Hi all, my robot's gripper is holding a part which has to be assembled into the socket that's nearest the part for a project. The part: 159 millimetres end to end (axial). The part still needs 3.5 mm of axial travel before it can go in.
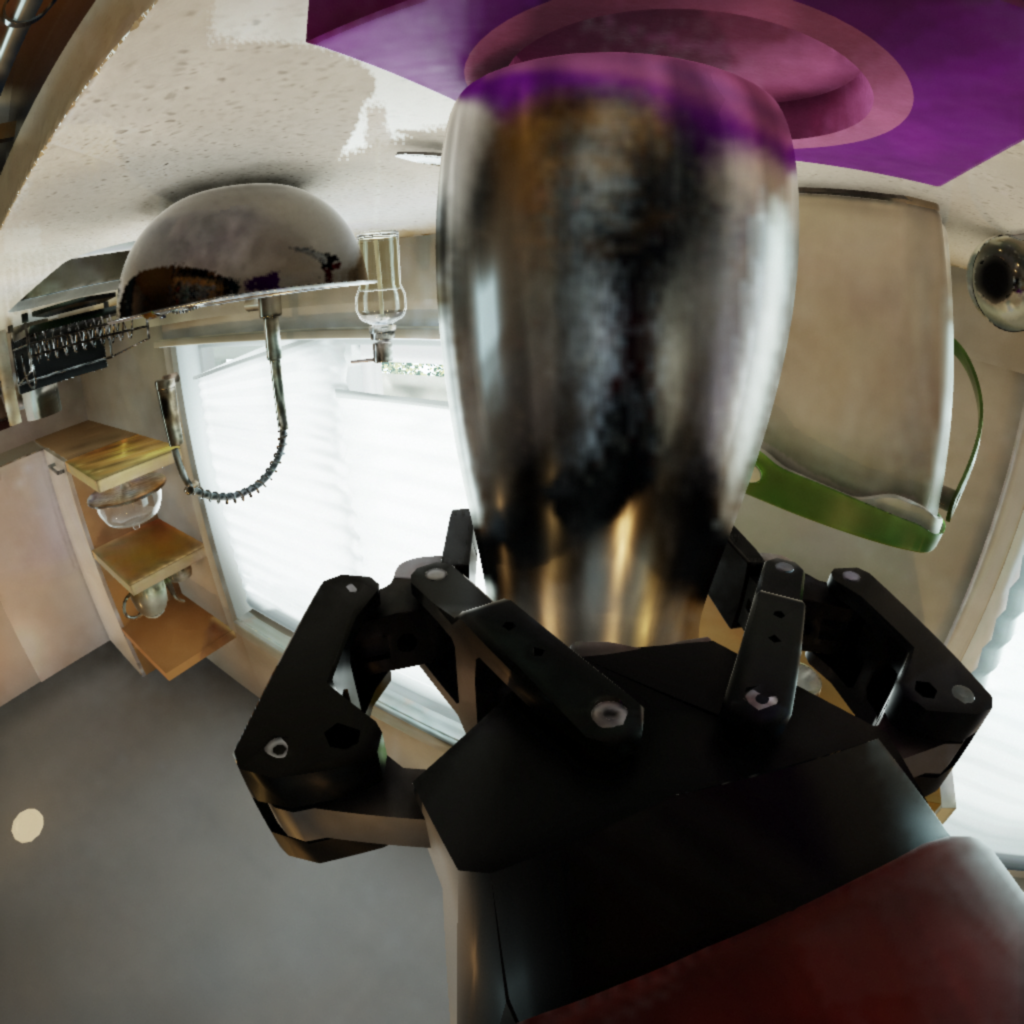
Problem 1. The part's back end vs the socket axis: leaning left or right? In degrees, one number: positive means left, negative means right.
0.0
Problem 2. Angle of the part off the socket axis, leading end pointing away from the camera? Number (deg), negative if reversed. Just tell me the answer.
-4.0
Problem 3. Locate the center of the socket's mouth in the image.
[691, 93]
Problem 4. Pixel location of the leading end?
[620, 102]
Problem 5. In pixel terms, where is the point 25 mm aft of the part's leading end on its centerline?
[622, 199]
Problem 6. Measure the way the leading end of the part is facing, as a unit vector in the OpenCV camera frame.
[-0.03, -0.88, -0.48]
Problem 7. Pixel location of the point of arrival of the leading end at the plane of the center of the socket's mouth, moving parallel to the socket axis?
[620, 89]
